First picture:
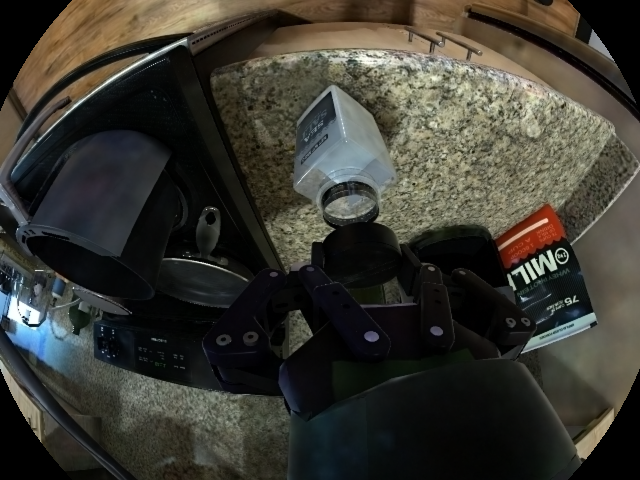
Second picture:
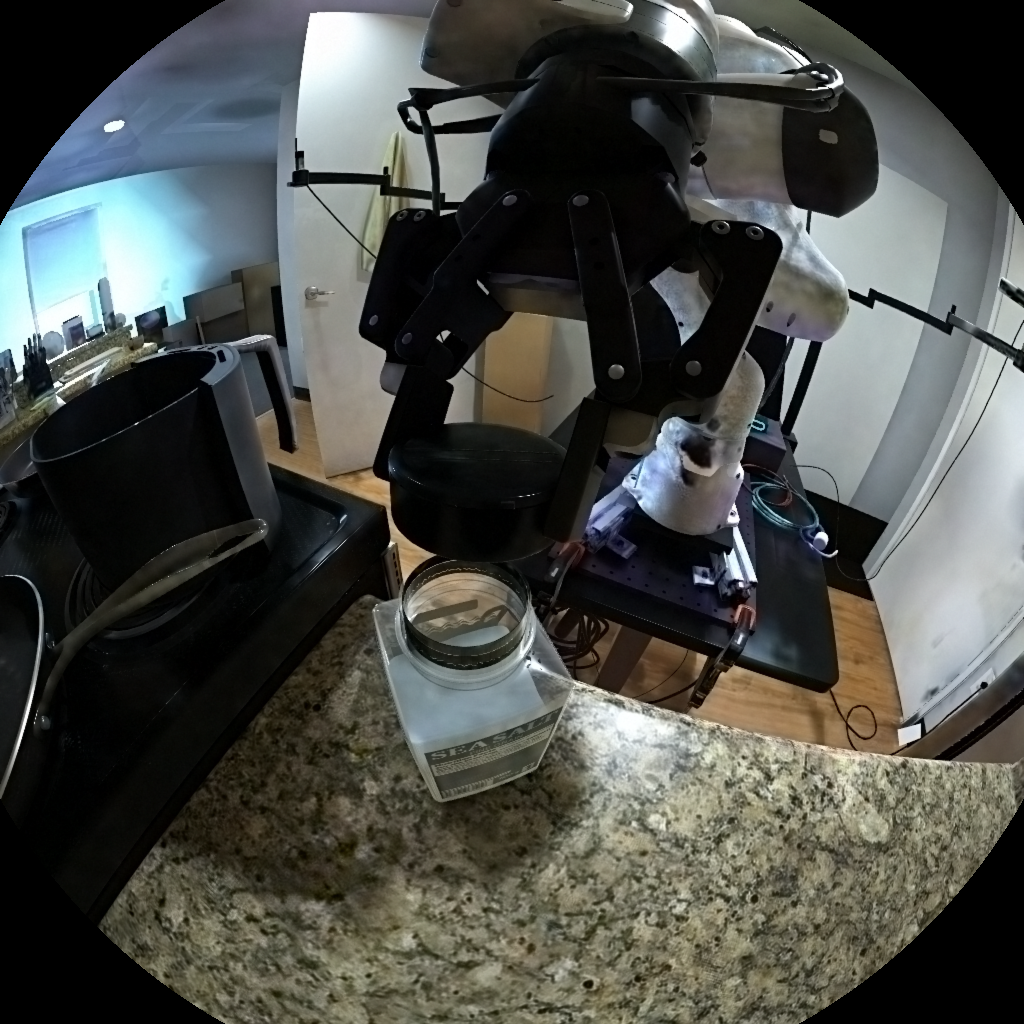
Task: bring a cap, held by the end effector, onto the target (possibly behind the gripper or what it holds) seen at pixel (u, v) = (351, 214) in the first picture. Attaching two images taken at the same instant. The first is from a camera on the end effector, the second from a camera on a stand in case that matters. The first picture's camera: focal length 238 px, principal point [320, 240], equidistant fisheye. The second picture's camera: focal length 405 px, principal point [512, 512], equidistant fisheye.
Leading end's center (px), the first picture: [359, 248]
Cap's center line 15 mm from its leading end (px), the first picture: [362, 265]
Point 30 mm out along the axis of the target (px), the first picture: [355, 246]
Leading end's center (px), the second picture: [479, 508]
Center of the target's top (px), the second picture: [464, 593]
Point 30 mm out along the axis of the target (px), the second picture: [464, 531]
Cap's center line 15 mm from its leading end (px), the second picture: [482, 465]
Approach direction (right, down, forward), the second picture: [-0.07, 0.78, 0.62]
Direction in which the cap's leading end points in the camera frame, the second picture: [-0.10, 0.85, 0.52]
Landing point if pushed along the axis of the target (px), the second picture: [477, 583]
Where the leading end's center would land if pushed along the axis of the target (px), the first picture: [354, 209]
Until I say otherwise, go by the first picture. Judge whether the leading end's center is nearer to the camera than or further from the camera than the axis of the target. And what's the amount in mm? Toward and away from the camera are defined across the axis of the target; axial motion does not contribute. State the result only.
Nearer, 6.1 mm
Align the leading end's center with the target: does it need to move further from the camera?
Yes
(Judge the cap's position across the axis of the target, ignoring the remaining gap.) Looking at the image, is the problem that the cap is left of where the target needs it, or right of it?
It's right of it.
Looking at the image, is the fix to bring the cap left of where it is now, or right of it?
The fix is to bring it left.
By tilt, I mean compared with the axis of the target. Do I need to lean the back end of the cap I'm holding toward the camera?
No.
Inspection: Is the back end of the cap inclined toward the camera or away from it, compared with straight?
The back end is inclined 7° toward the camera.
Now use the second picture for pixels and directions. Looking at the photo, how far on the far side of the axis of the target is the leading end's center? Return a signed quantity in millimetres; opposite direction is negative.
+4.8
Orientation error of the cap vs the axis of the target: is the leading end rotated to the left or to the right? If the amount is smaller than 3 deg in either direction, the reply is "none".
none
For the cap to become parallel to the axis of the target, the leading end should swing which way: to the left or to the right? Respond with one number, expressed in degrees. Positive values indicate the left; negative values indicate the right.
-2
